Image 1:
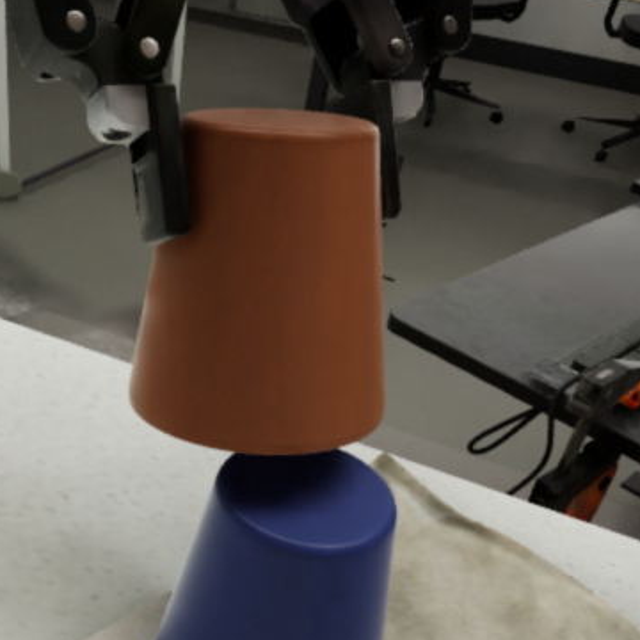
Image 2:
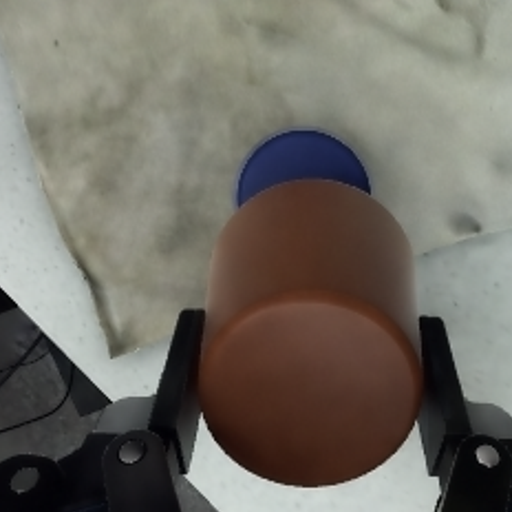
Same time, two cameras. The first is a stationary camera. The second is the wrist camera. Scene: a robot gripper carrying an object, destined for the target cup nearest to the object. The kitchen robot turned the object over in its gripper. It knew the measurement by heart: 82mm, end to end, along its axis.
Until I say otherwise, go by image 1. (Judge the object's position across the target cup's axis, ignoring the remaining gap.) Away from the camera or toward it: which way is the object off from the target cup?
away
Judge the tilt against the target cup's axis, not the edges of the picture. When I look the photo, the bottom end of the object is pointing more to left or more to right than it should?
right
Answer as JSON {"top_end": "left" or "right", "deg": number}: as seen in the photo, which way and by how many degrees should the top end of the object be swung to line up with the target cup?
{"top_end": "right", "deg": 5}
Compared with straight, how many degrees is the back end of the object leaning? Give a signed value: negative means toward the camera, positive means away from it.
+10°
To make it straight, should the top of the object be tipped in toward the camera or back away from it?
It should be tipped 10 degrees in toward the camera.
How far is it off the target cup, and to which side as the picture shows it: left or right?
20.8 mm to the left
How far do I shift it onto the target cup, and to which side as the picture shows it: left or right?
20.8 mm to the right
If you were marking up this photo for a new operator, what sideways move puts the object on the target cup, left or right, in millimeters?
Right, 20.8 mm
